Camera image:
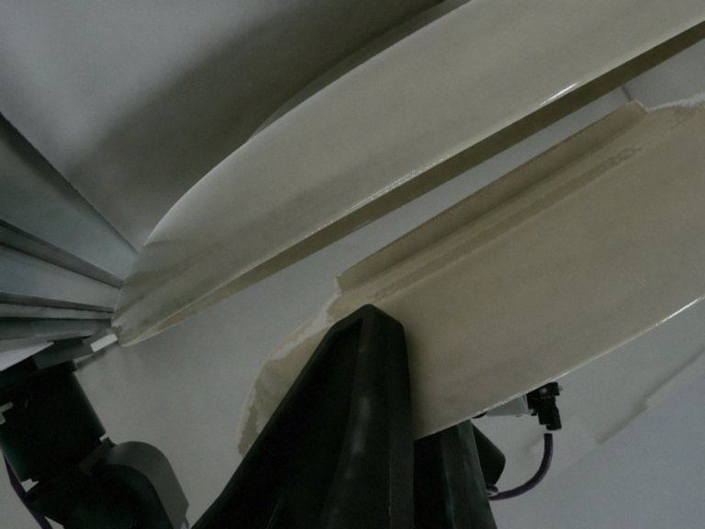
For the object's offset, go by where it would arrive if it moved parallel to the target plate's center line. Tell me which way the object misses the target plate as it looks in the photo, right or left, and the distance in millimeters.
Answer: Right, 3.9 millimeters
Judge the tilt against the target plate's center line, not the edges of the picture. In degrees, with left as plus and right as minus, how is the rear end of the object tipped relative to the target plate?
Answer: -3°
